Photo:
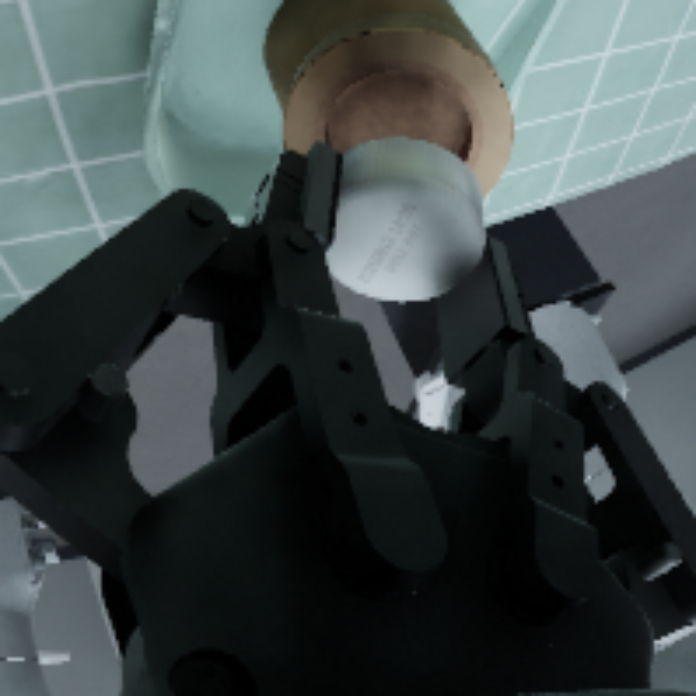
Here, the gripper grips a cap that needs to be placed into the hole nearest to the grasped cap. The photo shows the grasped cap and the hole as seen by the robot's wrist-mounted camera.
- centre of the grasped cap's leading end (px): (400, 203)
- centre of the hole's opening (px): (398, 139)
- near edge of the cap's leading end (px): (397, 136)
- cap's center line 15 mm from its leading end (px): (397, 244)
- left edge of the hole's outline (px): (324, 141)
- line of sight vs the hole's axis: 28°
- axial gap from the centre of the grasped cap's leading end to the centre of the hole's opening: 29 mm
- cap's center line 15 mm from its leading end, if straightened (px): (402, 239)
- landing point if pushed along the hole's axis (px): (398, 148)
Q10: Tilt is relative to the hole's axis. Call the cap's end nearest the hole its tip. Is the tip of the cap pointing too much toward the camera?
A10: Yes
